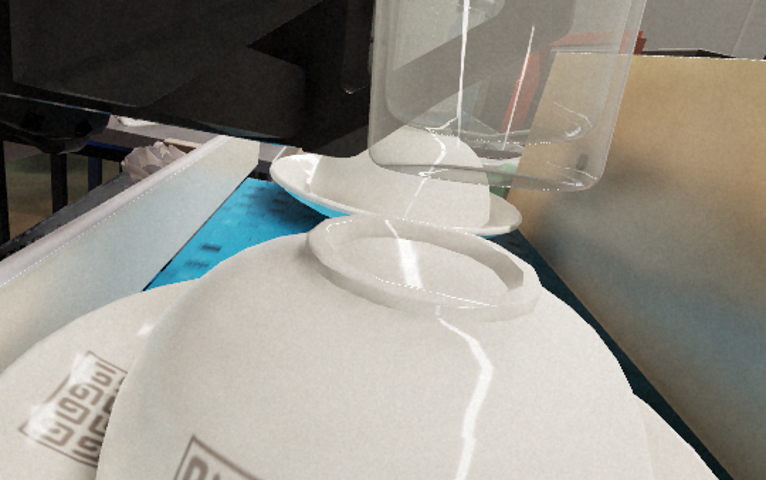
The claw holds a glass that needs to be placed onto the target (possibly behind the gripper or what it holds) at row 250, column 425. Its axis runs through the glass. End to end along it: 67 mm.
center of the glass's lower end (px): (478, 179)
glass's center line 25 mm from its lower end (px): (500, 32)
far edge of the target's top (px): (435, 221)
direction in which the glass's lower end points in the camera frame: [-0.12, 0.98, 0.15]
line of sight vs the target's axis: 72°
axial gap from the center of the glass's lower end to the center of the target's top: 15.9 mm
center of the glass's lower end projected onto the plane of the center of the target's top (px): (456, 261)
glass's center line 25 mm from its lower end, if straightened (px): (519, 27)

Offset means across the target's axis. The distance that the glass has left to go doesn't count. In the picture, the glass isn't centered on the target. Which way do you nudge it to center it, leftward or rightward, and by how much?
Leftward, 6.3 mm

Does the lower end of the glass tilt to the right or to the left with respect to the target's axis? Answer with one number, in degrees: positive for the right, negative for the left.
6

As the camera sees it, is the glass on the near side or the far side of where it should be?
the near side

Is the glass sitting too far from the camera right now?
No

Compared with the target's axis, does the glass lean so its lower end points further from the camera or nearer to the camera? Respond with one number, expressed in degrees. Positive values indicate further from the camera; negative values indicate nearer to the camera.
-13

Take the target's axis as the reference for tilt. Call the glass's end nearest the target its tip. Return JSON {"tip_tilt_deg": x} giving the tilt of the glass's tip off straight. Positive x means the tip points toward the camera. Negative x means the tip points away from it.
{"tip_tilt_deg": 13}
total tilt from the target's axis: 15°
